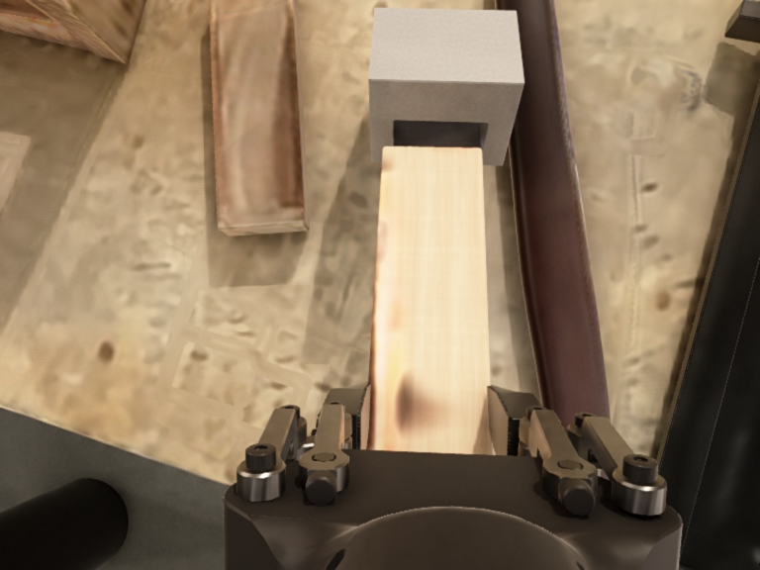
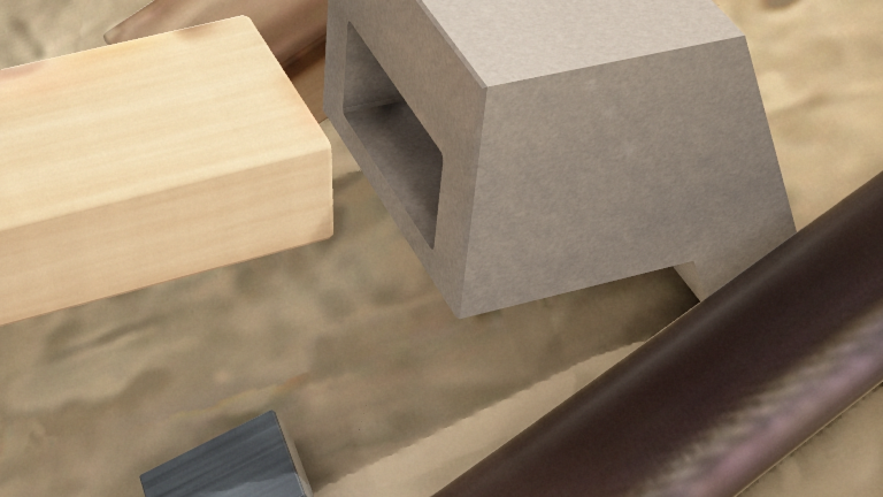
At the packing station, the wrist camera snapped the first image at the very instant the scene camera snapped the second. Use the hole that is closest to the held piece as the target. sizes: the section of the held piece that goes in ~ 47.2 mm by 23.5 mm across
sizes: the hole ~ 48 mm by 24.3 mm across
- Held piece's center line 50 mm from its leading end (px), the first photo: [429, 249]
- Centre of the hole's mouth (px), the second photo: [389, 132]
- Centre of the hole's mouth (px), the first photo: [438, 138]
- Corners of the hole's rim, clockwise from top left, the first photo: [392, 119], [489, 122], [481, 156], [392, 153]

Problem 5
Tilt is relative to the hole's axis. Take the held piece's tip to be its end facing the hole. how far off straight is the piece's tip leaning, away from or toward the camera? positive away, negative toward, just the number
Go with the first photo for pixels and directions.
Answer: -3.2°

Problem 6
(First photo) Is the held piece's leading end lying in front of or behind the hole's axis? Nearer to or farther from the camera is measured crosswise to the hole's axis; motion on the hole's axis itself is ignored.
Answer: In front

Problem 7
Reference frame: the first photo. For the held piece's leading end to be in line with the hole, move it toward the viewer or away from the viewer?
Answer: Away
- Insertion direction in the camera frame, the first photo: [0.05, -0.87, 0.50]
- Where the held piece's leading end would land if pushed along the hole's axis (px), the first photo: [431, 132]
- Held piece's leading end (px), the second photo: [291, 122]

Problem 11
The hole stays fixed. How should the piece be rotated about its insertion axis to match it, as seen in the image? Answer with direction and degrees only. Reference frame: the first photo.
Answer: clockwise 1.5 degrees

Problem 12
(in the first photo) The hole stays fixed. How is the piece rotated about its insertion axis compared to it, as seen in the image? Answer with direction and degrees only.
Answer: counterclockwise 1.5 degrees
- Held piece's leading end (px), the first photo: [431, 161]
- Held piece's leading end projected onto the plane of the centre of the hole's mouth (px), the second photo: [383, 104]
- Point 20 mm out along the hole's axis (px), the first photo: [438, 168]

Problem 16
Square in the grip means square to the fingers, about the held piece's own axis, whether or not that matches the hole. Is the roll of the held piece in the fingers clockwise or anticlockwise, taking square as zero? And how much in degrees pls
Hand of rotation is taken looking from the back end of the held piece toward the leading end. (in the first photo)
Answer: 0.0°

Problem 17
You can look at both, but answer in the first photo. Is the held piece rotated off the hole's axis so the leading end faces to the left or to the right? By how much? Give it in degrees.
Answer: Right, 0.5°

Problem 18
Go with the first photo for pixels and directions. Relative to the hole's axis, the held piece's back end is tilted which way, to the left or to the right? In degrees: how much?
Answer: Left, 0.5°
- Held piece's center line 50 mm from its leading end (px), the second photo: [42, 183]

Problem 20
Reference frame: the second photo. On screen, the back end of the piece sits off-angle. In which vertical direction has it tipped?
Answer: Down

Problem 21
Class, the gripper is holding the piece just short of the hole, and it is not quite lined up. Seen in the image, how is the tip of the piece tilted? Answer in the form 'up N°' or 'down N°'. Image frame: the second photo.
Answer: up 2.3°
